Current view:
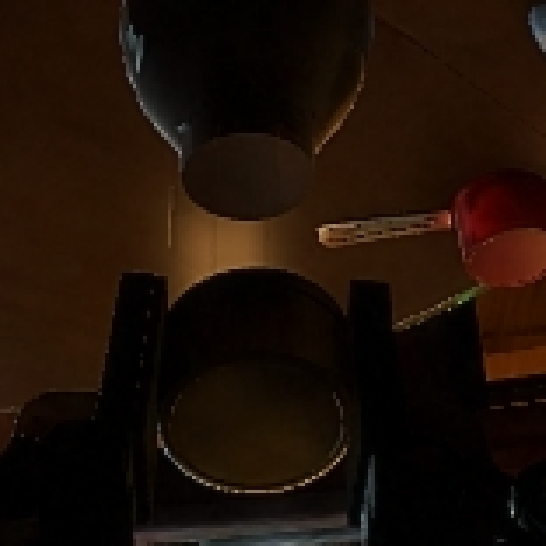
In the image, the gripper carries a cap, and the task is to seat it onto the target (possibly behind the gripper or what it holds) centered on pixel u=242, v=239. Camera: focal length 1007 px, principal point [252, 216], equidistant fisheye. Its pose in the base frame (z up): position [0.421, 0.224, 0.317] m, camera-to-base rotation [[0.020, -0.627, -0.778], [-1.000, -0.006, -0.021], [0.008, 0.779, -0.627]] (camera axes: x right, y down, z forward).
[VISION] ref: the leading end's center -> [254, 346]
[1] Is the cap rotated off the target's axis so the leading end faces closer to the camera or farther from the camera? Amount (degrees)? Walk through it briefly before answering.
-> If it were straight, the cap would be seen about 58° from end-on
It's seen about 40° from end-on
Its back end leans 58 - 40 = 18° closer to the camera, so its leading end points farther from the camera
Answer: 18 deg farther
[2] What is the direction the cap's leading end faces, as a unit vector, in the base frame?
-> [-0.32, -0.01, -0.95]
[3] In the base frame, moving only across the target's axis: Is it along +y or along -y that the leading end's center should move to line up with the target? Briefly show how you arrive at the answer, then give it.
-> Move right ≈ -1.9 mm, along [0.02, -1.00, 0.00]
Move farther from the camera ≈ -7.5 mm, along [-1.00, -0.02, 0.00]
y: -1.9 × -1.0 + -7.5 × -0.02 = 2.0 mm
Answer: +y
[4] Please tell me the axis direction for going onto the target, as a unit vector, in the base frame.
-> [0.00, 0.00, -1.00]
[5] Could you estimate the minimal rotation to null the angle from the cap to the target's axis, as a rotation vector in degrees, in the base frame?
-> [0, -18, 0]
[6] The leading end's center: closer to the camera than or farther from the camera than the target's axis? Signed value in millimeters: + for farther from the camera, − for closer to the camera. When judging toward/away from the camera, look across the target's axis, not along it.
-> 7.5
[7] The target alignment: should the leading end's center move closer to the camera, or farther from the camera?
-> Closer
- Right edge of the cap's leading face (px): [351, 344]
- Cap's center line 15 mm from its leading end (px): [255, 405]
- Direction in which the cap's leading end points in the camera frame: [-0.01, -0.54, 0.84]
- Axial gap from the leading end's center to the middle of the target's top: 17.5 mm
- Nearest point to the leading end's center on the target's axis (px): [243, 322]
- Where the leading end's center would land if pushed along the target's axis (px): [253, 264]
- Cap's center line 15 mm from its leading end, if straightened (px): [255, 423]
